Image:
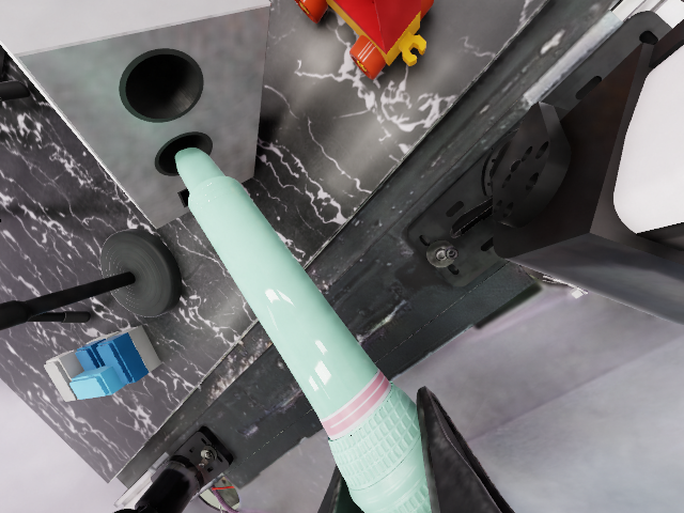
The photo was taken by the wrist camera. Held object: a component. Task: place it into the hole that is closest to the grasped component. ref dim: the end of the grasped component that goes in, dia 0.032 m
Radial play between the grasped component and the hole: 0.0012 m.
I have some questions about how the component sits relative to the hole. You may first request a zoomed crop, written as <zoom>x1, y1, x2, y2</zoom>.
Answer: <zoom>110, 80, 370, 340</zoom>
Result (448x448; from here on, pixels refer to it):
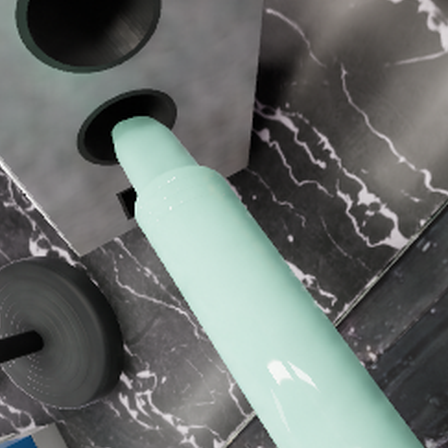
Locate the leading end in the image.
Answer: (135, 132)
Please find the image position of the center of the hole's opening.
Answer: (130, 129)
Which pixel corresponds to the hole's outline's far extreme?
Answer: (147, 149)
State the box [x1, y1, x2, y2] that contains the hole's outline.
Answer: [83, 94, 171, 161]
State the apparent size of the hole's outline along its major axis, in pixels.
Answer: 94 px
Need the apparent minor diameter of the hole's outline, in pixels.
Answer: 57 px
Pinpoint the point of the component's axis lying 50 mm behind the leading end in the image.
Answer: (203, 230)
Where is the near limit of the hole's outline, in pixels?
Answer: (109, 105)
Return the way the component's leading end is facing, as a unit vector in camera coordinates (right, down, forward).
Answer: [-0.60, -0.76, 0.25]
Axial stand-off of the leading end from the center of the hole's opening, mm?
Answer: 6 mm
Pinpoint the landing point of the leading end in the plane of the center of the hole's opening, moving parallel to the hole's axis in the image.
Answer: (124, 119)
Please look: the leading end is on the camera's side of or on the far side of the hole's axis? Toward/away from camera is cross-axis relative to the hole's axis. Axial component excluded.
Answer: Camera's side
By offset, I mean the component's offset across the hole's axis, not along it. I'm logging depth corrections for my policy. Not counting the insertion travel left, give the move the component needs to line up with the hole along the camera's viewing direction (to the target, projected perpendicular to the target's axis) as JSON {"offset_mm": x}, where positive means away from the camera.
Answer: {"offset_mm": 7}
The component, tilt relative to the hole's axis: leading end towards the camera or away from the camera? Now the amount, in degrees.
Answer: Away, 16°
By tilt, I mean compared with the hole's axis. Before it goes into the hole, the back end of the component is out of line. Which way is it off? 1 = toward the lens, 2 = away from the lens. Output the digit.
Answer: 1
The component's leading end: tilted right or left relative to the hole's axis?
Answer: Right
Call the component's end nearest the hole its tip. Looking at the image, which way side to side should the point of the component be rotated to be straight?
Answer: Left
